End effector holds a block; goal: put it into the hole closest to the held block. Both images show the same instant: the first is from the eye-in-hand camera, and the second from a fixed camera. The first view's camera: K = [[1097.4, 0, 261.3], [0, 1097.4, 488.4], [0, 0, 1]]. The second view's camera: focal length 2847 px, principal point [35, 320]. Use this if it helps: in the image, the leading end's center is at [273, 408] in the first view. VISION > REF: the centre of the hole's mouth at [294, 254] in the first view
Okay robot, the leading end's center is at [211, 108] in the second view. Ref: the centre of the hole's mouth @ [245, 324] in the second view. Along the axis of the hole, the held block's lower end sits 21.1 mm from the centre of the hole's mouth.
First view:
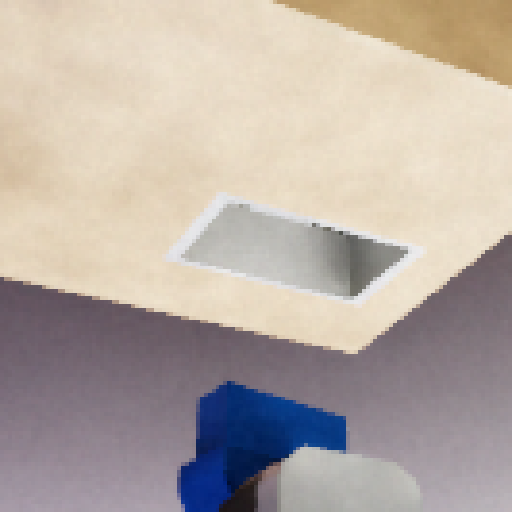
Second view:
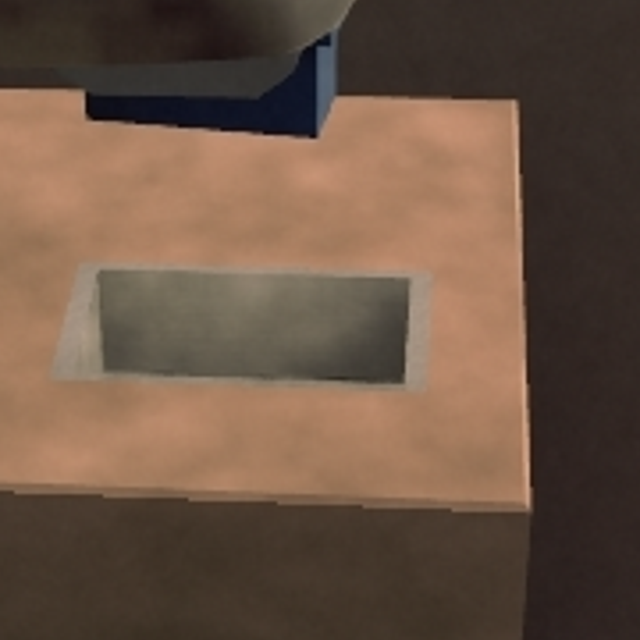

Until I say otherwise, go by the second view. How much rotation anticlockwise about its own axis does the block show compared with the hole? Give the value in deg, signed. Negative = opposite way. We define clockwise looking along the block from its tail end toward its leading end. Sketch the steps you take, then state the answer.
Across its leading end, its midline runs from [96, 98] to [328, 118]
Matched to the hole, that would run from [93, 107] to [330, 108]
So it's rolled about 9° clockwise
Answer: -9

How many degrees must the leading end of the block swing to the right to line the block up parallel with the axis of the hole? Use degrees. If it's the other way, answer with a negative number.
-1

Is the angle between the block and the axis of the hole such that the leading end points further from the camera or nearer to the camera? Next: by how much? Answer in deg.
0°

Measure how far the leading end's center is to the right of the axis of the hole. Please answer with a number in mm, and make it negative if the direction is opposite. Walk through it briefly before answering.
Leading end at [211, 108], hole at [245, 324]
Gap along the axis ≈ 21.1 mm
Pushed straight in, it lands at [213, 336]
Its miss has a component of 31.8 px to the left
Scale that way ≈ 12.58 px/mm
Offset = 31.8 / 12.58 = 2.5 mm
Answer: -2.5

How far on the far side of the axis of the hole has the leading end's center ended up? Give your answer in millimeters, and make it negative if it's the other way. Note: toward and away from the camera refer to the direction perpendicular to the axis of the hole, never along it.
-1.7

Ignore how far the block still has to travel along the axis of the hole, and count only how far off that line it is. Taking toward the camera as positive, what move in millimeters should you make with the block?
-1.7 mm
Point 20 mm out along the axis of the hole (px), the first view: [298, 397]
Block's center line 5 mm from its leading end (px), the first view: [273, 446]
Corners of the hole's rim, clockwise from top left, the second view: [92, 268], [410, 278], [408, 384], [73, 372]
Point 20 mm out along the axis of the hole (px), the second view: [244, 108]
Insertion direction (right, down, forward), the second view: [0.04, 0.82, 0.57]
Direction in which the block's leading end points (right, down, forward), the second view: [0.07, 0.82, 0.57]
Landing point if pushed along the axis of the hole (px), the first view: [271, 256]

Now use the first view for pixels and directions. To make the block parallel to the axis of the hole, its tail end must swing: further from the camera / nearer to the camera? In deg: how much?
0°

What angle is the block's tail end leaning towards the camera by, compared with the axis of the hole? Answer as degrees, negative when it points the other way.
0
